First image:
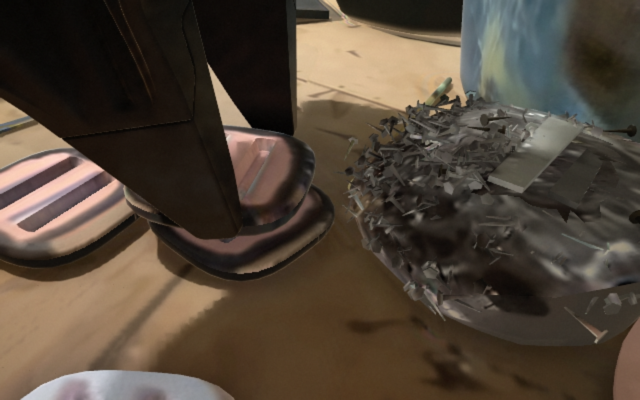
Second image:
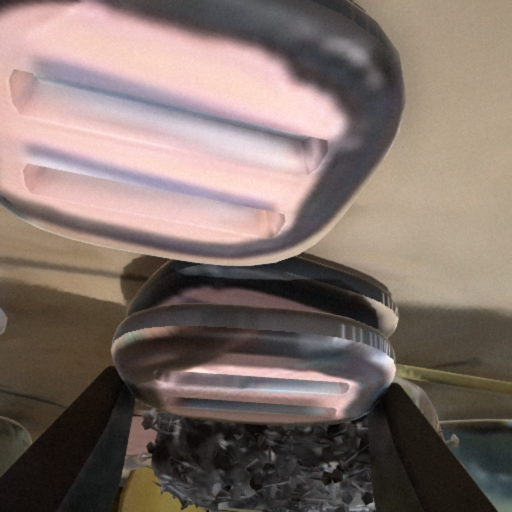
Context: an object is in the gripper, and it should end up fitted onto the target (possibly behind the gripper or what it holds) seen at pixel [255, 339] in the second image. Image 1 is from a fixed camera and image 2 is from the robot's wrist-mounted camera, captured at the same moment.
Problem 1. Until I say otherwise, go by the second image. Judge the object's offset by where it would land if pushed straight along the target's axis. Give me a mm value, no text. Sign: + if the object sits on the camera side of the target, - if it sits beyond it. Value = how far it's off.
4.5
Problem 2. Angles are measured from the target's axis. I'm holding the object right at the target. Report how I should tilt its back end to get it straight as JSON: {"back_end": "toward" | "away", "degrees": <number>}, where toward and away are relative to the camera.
{"back_end": "away", "degrees": 2}
